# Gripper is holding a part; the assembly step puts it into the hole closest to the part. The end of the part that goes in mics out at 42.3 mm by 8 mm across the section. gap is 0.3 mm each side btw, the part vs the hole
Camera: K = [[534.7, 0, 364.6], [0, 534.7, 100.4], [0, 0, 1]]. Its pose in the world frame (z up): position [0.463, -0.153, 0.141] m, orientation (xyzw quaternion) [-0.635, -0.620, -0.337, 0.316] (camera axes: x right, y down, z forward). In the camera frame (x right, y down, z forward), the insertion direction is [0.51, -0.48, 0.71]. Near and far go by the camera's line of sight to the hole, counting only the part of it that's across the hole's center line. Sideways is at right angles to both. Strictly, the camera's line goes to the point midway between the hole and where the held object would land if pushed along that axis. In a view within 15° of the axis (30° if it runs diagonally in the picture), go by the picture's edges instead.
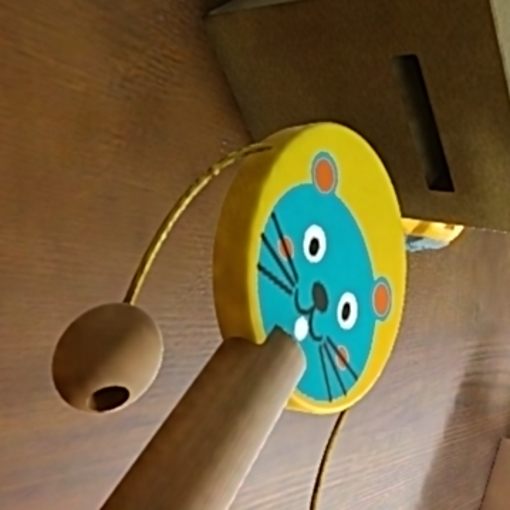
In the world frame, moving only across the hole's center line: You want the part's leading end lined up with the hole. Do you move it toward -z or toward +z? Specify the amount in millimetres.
2.0 mm -z
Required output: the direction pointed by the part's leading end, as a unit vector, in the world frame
[-0.43, 0.89, -0.16]
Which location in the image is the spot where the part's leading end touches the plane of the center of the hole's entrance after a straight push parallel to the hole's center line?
(427, 118)
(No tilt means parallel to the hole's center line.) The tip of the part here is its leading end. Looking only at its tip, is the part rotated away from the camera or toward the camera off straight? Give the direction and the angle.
Away from the camera, 7°
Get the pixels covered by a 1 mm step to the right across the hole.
3.7
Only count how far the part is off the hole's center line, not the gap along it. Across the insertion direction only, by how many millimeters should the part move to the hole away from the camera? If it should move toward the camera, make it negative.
+3.3 mm
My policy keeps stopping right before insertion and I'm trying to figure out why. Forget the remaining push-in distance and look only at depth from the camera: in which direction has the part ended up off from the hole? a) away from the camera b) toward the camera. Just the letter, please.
b
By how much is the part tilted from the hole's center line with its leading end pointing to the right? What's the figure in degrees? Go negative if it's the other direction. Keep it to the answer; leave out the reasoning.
-5
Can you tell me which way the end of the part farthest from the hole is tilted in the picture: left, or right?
Right
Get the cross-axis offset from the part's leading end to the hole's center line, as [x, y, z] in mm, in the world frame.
[2.4, 1.2, -2.0]
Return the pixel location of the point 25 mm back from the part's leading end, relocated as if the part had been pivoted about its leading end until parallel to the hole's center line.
(312, 254)
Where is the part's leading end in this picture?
(375, 180)
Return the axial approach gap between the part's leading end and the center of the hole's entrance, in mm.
27.9
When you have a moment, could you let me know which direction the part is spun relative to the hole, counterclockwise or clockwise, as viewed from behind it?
Counterclockwise
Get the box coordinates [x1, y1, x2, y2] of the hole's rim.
[388, 54, 455, 192]
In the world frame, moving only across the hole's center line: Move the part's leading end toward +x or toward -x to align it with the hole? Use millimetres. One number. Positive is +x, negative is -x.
2.4
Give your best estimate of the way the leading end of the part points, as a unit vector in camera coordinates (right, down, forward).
[0.38, -0.46, 0.80]
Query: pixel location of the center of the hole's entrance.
(423, 127)
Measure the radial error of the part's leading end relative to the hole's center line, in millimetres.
3.3
